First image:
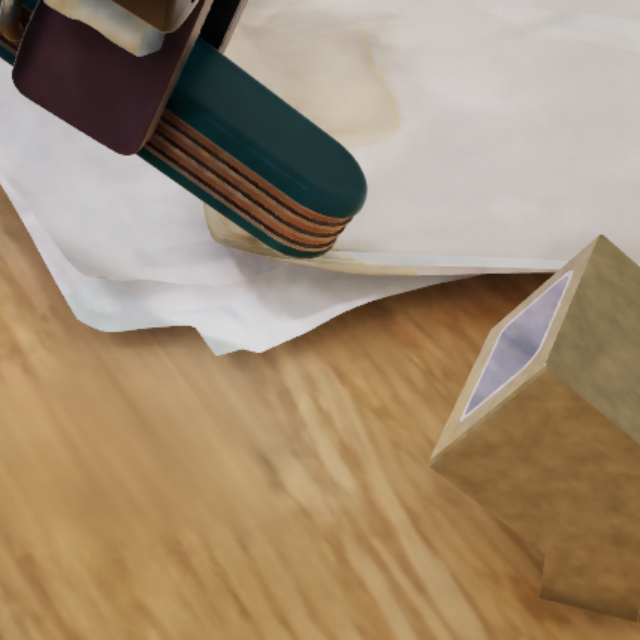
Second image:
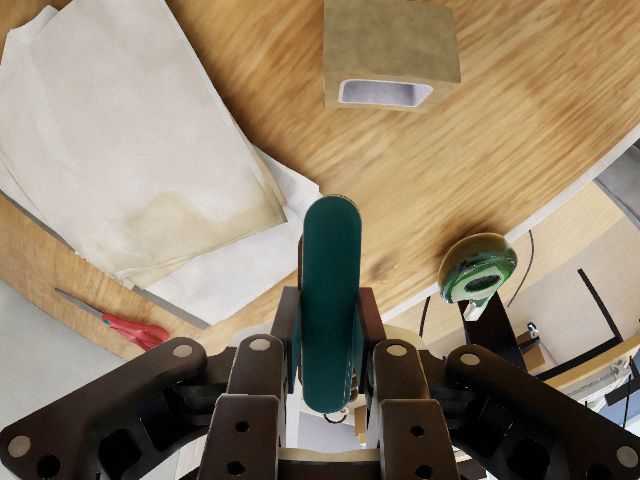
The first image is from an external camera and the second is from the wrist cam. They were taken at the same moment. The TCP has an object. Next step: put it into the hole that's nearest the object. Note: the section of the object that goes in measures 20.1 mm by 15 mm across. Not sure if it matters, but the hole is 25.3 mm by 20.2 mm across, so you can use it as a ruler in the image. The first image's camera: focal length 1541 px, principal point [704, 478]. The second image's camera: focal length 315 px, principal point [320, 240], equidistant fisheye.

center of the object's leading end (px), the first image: [348, 225]
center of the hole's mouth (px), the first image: [518, 342]
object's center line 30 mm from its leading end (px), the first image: [200, 118]
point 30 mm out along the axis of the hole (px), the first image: [378, 228]
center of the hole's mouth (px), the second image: [383, 93]
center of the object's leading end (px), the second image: [334, 194]
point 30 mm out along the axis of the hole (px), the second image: [384, 188]
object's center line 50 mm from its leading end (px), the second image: [330, 326]
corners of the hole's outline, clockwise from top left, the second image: [345, 79], [432, 86], [414, 106], [341, 101]
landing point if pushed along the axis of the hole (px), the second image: [335, 106]
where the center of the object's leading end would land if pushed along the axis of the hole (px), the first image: [488, 338]
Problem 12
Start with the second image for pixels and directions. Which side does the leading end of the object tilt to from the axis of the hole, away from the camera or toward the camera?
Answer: toward
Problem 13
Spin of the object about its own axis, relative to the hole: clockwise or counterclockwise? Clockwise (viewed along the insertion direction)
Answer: counterclockwise
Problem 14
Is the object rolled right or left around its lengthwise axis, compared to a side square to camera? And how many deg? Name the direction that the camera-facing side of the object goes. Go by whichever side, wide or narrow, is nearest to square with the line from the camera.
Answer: left, 4°
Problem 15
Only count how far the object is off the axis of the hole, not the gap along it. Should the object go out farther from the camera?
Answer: No
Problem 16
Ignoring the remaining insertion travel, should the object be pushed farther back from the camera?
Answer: No.
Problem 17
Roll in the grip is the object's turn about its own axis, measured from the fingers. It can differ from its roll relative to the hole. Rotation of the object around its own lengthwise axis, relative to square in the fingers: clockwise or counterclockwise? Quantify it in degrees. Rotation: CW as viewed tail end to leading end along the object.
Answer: counterclockwise, 5°
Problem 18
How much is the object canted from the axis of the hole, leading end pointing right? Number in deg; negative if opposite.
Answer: 0
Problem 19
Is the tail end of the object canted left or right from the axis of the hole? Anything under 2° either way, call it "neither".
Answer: neither
